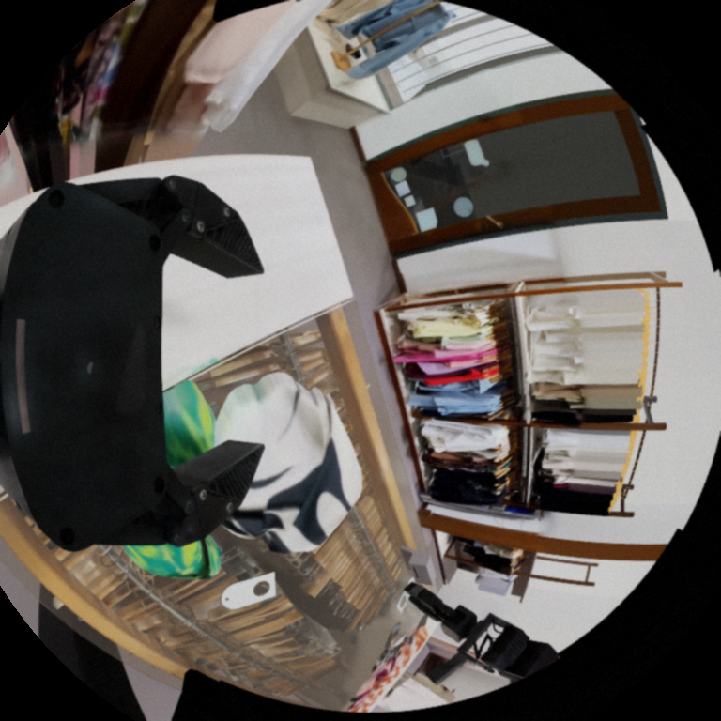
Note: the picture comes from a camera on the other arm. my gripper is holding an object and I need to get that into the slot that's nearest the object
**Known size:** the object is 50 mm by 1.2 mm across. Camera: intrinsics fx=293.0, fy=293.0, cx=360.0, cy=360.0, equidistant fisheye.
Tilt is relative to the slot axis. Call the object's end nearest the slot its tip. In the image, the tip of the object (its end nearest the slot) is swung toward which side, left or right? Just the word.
right
